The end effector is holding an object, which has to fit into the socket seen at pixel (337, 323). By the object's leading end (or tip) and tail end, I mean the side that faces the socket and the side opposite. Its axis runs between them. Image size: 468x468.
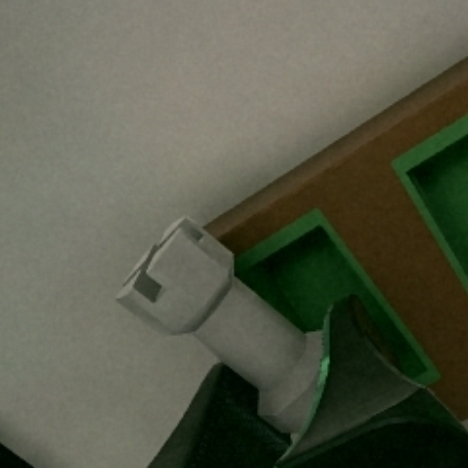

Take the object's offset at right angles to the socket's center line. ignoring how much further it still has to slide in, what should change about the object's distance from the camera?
make it farther

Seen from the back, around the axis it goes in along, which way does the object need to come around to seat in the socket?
Clockwise

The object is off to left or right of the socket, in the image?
Left

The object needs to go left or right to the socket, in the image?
Right

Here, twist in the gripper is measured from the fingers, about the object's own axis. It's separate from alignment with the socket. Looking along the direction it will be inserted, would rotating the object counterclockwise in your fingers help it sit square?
No

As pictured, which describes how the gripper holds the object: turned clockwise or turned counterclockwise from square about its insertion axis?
It's held turned counterclockwise from square.

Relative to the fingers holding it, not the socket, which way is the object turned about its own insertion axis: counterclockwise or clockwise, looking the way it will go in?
Counterclockwise
